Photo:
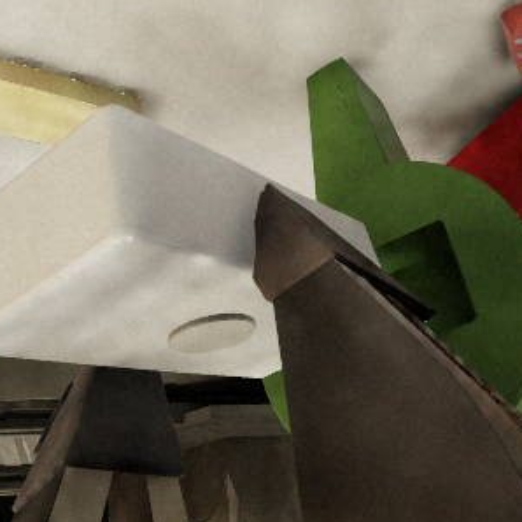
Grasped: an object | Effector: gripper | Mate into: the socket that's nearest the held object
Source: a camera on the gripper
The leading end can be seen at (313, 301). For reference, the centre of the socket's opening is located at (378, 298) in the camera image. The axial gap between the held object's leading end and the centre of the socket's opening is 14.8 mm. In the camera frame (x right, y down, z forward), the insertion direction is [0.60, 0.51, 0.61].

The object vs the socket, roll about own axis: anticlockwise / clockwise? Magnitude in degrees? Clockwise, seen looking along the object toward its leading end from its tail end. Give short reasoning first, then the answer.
Across its leading end, its midline runs from (300, 258) to (328, 348)
Matched to the socket, that would run from (302, 257) to (325, 349)
So it's rolled about 3° anticlockwise
So: anticlockwise, 3 degrees

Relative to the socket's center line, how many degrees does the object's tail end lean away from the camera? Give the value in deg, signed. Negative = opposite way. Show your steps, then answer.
Leading end at (313, 301)
50 mm back along its center line: (160, 261)
If it were straight, that would be at (163, 213)
The difference has a component of 19.5 px nearer to the camera
At about 3.28 px/mm, that's 19.5 / 3.28 = 5.9 mm
Its tail end leans asin(5.9 / 50) = 7° that way, so its leading end points further from the camera
So: -7

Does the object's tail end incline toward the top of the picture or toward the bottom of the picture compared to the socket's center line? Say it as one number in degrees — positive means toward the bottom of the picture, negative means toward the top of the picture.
8

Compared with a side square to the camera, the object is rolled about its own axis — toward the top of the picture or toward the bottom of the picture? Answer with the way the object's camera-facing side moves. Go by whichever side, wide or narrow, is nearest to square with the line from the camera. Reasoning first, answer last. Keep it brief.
Across its leading end, its midline runs from (300, 258) to (328, 348)
Square to the camera, that would run from (324, 254) to (302, 350)
So it's rolled about 35° toward the top of the picture
So: up

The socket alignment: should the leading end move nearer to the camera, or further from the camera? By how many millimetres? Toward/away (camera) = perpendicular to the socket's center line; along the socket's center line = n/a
nearer, 5.0 mm

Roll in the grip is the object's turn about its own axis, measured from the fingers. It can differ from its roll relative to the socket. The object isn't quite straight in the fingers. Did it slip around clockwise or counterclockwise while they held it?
It slipped around clockwise, 10 degrees.

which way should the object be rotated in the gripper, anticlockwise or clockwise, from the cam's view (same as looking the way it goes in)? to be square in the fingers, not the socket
anticlockwise

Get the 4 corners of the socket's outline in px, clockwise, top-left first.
(300, 281), (442, 218), (478, 319), (313, 378)

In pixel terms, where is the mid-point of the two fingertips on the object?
(188, 266)

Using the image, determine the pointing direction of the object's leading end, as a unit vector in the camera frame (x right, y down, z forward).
[0.60, 0.36, 0.72]

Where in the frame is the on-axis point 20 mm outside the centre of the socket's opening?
(335, 269)

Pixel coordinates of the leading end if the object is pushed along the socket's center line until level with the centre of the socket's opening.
(346, 320)

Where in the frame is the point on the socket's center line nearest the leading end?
(347, 277)

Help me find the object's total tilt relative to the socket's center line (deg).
11 degrees
